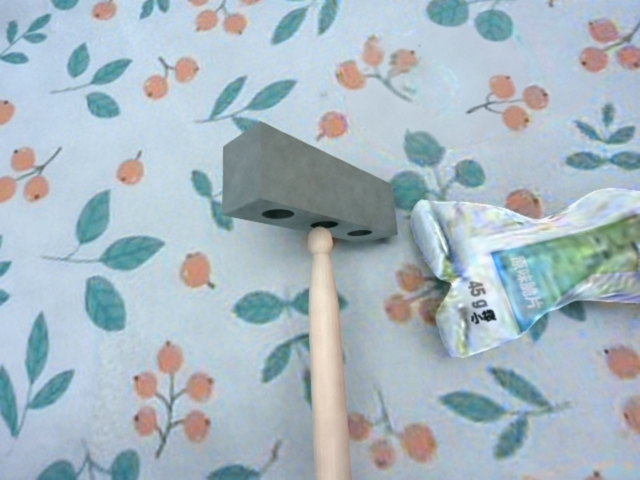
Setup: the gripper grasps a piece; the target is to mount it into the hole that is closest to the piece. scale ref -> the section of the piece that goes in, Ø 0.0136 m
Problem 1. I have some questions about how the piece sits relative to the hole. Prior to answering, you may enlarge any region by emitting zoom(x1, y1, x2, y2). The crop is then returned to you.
zoom(240, 200, 370, 330)
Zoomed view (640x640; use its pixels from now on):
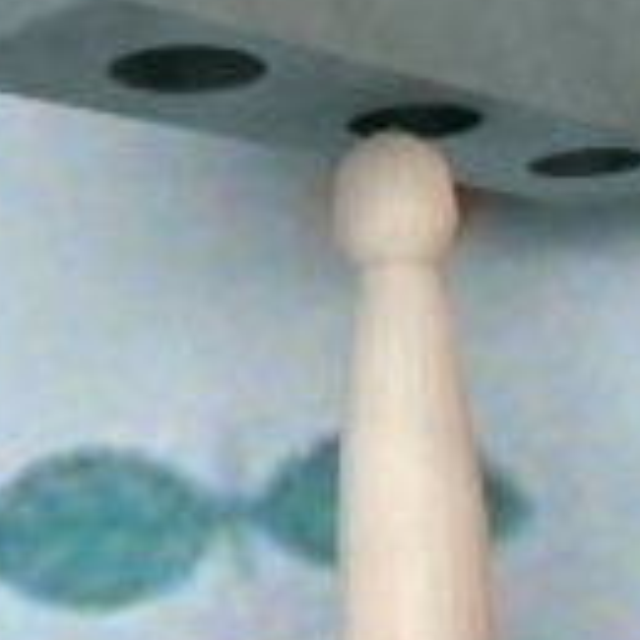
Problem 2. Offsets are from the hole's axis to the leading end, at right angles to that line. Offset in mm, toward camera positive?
6.3 mm
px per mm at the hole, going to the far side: 2.2
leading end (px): [389, 134]
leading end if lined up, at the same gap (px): [416, 146]
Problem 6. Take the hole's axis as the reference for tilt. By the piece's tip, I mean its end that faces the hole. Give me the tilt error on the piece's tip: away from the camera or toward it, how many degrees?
Away from the camera, 5°
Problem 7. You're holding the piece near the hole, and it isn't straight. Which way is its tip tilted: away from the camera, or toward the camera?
away
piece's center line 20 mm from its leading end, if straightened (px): [399, 312]
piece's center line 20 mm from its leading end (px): [399, 308]
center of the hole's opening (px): [415, 123]
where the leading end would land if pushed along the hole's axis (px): [388, 110]
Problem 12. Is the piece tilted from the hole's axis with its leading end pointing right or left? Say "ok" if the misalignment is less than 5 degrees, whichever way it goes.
ok
